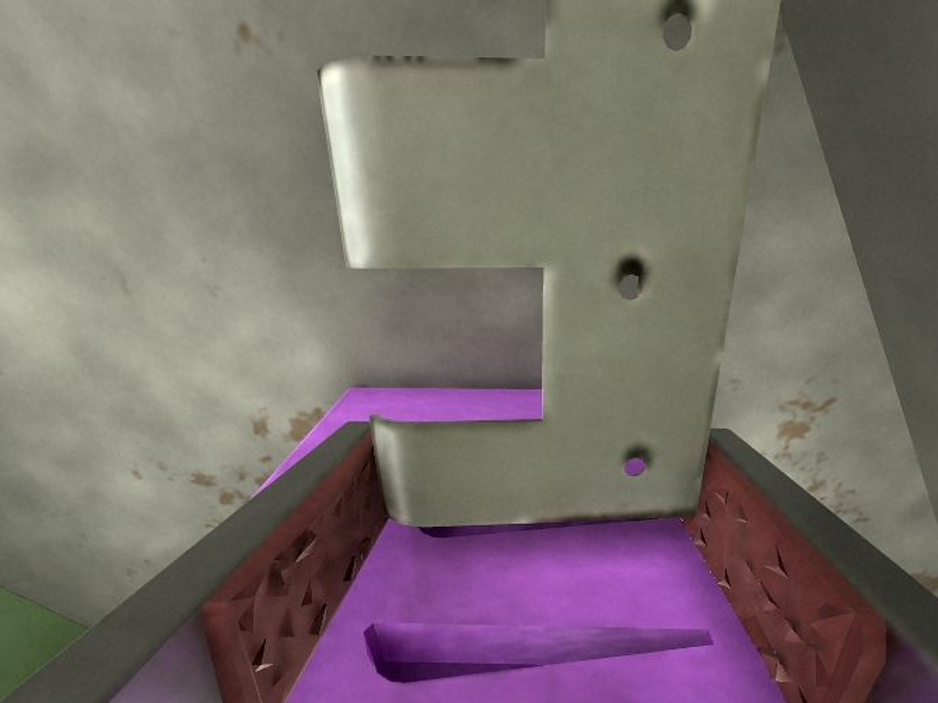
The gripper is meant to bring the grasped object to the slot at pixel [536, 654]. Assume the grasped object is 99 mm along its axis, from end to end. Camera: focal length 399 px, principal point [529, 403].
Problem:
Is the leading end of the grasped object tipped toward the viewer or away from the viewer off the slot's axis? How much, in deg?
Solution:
10° toward
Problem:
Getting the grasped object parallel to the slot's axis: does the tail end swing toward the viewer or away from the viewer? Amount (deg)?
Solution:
10° toward
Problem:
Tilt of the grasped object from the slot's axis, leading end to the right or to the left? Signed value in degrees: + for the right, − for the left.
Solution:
1
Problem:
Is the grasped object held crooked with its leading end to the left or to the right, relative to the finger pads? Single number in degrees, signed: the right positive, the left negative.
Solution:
1
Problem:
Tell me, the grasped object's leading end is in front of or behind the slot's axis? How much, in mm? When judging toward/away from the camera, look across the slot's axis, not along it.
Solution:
12.6 mm behind
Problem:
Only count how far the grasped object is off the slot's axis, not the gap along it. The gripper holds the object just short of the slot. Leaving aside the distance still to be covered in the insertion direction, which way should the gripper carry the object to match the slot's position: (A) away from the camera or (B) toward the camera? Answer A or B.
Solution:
B
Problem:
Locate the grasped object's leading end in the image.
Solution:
[538, 519]
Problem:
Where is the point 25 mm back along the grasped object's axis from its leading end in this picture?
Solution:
[538, 370]
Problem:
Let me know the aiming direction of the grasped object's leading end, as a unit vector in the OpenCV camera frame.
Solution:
[0.00, 0.94, 0.34]
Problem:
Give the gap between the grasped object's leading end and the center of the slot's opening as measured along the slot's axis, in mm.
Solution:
15.8
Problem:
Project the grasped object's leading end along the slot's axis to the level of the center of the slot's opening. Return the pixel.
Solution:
[536, 582]
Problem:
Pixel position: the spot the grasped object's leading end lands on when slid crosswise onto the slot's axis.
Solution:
[537, 588]
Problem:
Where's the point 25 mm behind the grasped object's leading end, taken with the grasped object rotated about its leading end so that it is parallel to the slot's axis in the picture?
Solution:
[540, 381]
